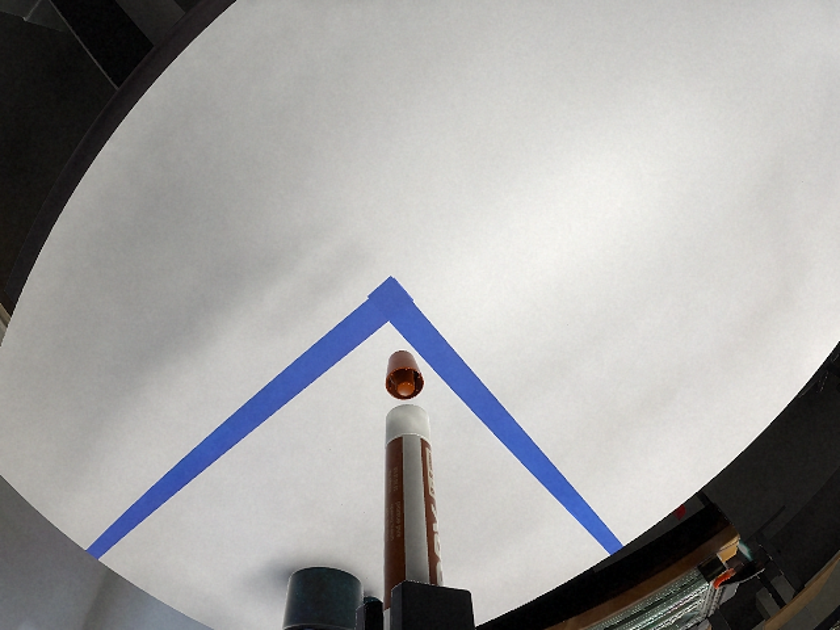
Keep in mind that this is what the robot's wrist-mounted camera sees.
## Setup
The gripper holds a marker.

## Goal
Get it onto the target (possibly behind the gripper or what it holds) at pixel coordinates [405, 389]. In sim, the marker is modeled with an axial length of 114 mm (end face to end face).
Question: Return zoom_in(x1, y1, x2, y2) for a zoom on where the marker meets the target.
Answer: zoom_in(290, 310, 470, 490)
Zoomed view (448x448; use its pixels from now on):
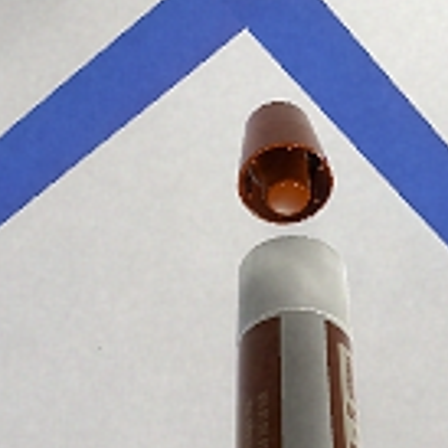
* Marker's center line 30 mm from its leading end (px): [296, 417]

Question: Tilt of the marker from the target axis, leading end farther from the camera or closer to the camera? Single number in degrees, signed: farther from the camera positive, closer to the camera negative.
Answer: -8

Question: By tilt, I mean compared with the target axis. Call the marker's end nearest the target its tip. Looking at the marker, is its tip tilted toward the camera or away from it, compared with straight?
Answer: toward
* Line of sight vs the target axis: 32°
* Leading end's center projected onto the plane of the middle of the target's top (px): [279, 177]

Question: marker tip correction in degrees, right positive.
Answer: -4

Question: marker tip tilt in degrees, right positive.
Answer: 4

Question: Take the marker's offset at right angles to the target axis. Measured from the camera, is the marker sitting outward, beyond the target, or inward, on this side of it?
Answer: Inward
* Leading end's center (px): [292, 273]
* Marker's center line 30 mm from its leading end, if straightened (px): [309, 397]
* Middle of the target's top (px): [287, 198]
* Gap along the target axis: 31 mm
